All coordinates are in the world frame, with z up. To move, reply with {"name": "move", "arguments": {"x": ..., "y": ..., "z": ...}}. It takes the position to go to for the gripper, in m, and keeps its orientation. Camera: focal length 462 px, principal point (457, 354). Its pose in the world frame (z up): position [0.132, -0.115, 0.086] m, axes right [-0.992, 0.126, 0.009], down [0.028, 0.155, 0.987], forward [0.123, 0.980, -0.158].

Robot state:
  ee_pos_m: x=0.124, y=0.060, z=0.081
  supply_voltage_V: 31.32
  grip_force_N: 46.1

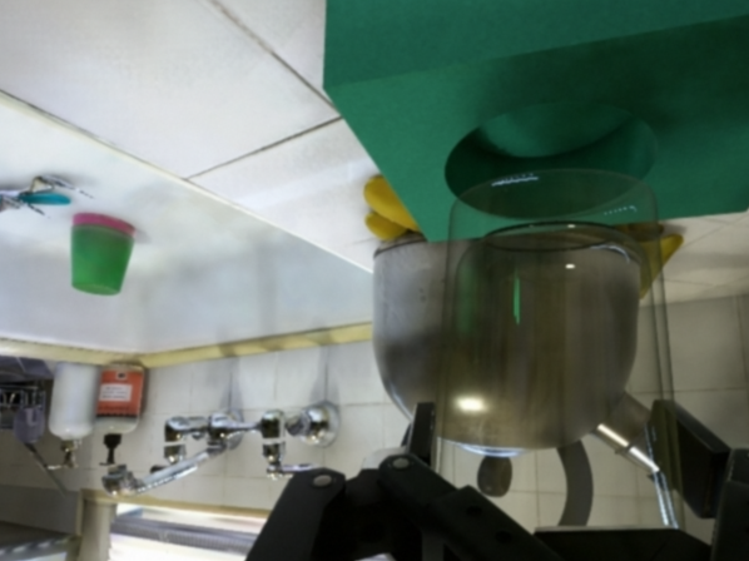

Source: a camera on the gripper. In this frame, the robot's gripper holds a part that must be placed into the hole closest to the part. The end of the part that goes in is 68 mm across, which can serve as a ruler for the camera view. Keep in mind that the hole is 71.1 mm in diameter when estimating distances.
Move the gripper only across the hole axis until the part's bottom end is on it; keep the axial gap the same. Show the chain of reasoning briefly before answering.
Now at x=0.124, y=0.060, z=0.081
Move by x=-0.001, y=0.010, z=0.000
x: 0.124 - 0.001 = 0.123
y: 0.060 + 0.010 = 0.070
z: 0.081 + 0.000 = 0.081
Answer: {"name": "move", "arguments": {"x": 0.123, "y": 0.070, "z": 0.081}}

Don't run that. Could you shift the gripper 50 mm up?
{"name": "move", "arguments": {"x": 0.124, "y": 0.060, "z": 0.131}}
